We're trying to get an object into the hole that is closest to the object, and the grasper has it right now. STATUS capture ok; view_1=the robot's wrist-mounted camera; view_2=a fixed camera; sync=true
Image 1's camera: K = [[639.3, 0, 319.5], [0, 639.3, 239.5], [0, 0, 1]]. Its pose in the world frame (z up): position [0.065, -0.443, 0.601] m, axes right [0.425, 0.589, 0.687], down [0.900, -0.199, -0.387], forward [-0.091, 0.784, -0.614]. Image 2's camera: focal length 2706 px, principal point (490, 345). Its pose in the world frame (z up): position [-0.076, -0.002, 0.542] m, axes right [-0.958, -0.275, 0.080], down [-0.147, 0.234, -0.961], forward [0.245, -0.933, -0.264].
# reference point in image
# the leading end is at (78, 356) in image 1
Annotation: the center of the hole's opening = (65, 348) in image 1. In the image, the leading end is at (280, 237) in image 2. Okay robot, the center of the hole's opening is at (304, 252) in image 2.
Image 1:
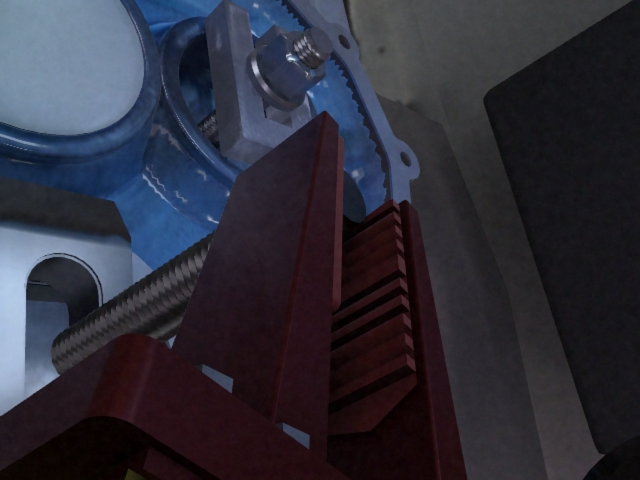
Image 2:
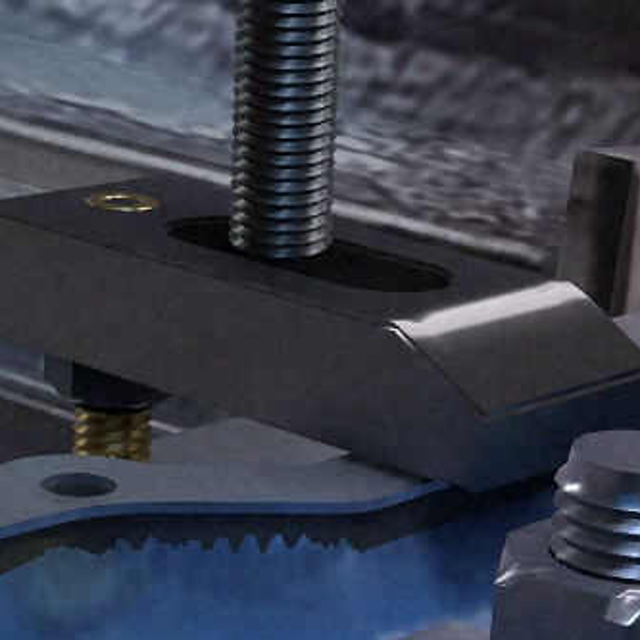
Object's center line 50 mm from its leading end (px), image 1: (215, 272)
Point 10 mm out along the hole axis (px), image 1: (83, 336)
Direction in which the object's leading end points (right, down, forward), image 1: [-0.76, 0.44, 0.48]
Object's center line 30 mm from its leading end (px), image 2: (288, 38)
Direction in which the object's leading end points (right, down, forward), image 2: [-0.07, 0.91, 0.41]
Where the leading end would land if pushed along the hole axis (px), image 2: (279, 251)
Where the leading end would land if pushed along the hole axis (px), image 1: (75, 359)
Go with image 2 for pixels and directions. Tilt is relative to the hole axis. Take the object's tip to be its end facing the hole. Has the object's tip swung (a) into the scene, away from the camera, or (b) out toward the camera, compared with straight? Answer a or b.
a
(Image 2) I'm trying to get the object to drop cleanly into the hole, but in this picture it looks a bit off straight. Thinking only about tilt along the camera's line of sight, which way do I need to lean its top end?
Away from the camera
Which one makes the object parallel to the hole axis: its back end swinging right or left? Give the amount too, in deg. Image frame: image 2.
Right, 1°
